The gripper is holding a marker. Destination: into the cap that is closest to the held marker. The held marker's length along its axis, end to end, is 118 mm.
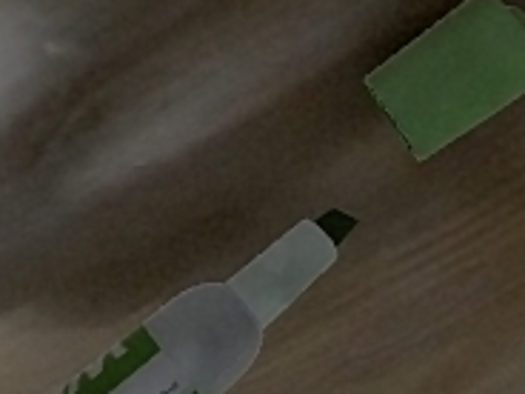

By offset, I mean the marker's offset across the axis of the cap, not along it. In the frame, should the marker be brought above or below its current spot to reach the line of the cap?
Above
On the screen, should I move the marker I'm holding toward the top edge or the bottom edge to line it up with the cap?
top
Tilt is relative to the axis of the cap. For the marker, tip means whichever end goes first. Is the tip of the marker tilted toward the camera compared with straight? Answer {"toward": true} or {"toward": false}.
{"toward": false}
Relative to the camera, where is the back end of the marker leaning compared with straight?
Toward the camera
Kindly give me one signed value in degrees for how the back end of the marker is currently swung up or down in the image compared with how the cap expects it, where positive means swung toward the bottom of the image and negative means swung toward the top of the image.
+7.5°
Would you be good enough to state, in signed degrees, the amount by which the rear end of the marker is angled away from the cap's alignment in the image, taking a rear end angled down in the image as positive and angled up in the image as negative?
+7.5°
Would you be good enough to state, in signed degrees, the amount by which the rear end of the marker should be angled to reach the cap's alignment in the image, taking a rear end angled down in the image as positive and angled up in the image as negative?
-7.5°
